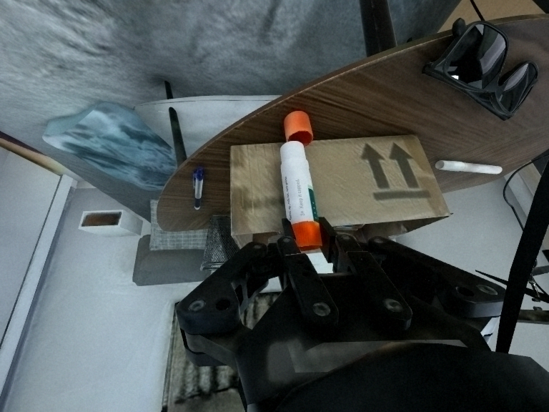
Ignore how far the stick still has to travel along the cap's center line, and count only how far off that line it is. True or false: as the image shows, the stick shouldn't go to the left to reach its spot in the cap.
True
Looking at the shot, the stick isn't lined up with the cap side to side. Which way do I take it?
Right
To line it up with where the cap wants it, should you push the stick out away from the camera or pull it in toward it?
Pull in
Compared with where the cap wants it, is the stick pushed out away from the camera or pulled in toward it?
Pushed out
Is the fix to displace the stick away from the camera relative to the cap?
No
